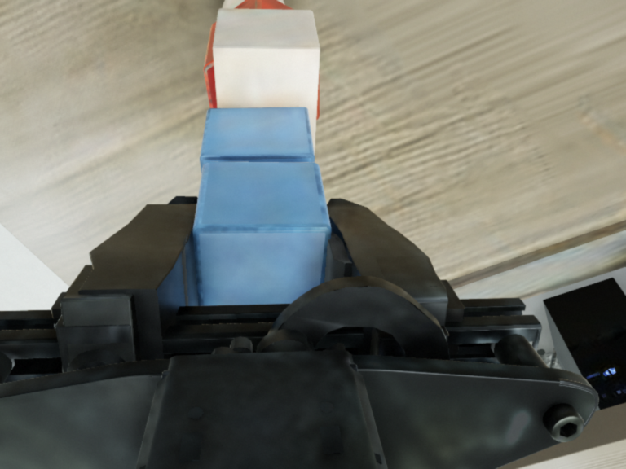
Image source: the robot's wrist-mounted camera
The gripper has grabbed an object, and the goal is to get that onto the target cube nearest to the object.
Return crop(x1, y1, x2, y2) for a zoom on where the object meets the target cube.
crop(170, 110, 380, 320)
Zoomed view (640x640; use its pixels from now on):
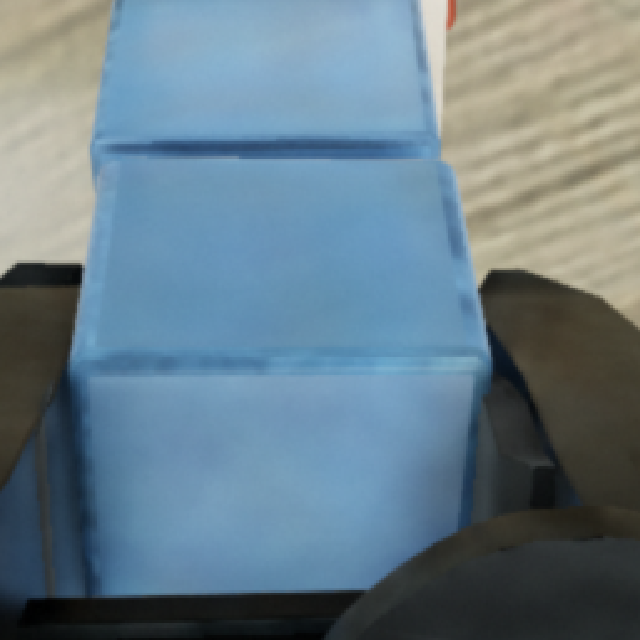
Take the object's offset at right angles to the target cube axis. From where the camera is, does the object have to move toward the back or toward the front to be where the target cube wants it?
back
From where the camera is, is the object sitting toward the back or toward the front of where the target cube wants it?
front
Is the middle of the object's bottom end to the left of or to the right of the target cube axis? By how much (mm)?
Right, 0.5 mm
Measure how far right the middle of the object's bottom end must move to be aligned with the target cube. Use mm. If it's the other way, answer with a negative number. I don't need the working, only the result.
-0.5
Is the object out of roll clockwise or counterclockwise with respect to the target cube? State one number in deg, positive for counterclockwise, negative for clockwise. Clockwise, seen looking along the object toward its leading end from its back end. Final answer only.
-3
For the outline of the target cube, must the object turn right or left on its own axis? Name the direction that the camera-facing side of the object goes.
Left
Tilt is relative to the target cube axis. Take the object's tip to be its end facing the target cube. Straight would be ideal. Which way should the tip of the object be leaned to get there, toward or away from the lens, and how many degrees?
Toward the lens, 4°
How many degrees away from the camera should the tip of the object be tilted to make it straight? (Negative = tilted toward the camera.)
-4°
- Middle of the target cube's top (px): (271, 283)
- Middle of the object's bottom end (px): (277, 308)
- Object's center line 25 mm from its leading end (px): (280, 492)
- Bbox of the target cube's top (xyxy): [83, 136, 443, 413]
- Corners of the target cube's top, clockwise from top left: (83, 141), (443, 136), (434, 405), (117, 413)
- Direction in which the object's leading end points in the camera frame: [-0.08, -0.59, 0.80]
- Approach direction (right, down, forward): [-0.07, -0.65, 0.76]
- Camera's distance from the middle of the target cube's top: 15.2 cm
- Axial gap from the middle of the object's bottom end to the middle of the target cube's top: 4.8 mm
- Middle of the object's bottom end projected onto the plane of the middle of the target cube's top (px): (277, 275)
